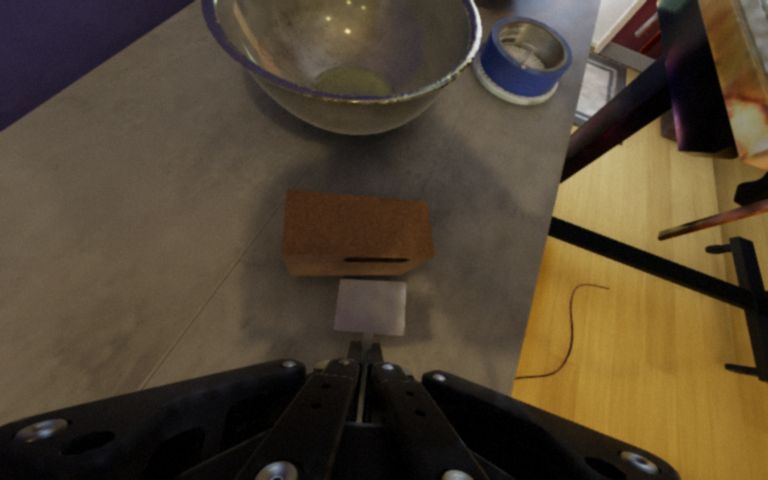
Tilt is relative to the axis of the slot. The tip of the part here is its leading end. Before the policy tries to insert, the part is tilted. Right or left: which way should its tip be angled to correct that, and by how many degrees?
Left, 8 degrees

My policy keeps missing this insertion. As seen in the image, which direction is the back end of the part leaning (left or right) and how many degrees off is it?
Left, 8 degrees

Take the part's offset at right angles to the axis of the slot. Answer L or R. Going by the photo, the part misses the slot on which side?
L

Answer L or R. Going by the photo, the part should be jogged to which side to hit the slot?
R
